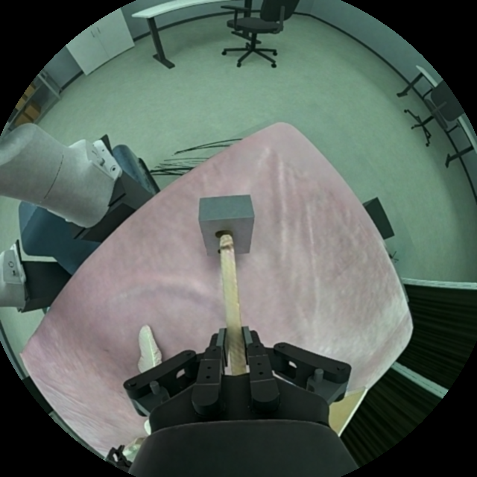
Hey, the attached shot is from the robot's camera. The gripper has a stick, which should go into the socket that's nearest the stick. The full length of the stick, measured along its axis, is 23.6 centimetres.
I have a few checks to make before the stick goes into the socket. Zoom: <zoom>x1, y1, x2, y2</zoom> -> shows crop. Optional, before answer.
<zoom>180, 190, 280, 290</zoom>
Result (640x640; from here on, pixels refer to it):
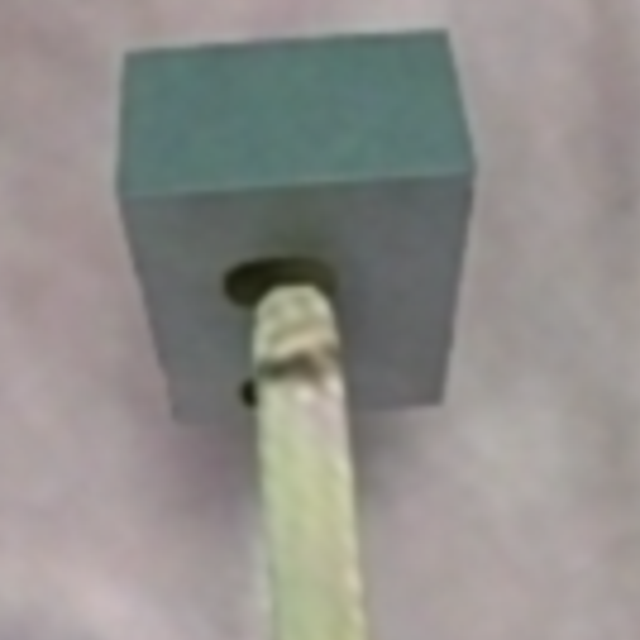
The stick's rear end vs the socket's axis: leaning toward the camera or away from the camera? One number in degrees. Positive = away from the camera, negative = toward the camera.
11
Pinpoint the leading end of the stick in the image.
(292,293)
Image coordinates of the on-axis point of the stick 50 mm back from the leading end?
(316,581)
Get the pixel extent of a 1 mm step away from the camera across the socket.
3.3
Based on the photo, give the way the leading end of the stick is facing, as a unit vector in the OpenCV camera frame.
[-0.10, -0.92, 0.38]
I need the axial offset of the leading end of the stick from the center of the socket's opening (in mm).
2.6 mm
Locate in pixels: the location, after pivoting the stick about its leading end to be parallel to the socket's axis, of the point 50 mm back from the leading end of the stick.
(314,565)
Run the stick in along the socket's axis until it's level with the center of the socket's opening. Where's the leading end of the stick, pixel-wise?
(291,281)
